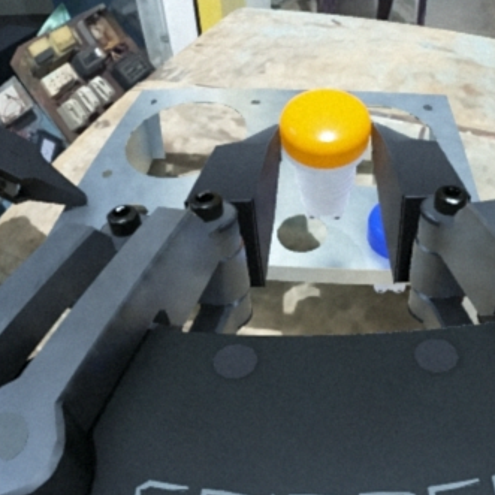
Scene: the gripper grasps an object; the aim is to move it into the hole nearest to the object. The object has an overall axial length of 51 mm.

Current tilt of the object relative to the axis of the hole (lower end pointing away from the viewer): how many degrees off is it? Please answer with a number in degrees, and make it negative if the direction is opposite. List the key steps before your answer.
If it were straight, the object would be seen about 43° from end-on
It's seen about 34° from end-on
Its tail end leans 43 - 34 = 9° toward the viewer, so its lower end points away from the viewer
So: 9
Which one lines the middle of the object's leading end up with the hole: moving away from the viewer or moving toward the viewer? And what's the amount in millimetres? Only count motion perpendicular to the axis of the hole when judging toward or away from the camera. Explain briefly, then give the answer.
Lower end at (324, 209), hole at (301, 232)
Gap along the axis ≈ 20.2 mm
Pushed straight in, it lands at (325, 242)
Its miss has a component of 10.5 px toward the viewer
Scale that way ≈ 1.84 px/mm
Offset = 10.5 / 1.84 = 5.7 mm
So: 5.7 mm away
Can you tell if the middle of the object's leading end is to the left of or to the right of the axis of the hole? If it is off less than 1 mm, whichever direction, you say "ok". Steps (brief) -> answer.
Lower end at (324, 209), hole at (301, 232)
Gap along the axis ≈ 20.2 mm
Pushed straight in, it lands at (325, 242)
Its miss has a component of 22.9 px to the right
Scale that way ≈ 2.39 px/mm
Offset = 22.9 / 2.39 = 9.6 mm
So: right
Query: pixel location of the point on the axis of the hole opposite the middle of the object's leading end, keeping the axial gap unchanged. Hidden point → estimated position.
(299, 199)
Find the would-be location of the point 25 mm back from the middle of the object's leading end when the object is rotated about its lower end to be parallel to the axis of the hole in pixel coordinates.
(324, 158)
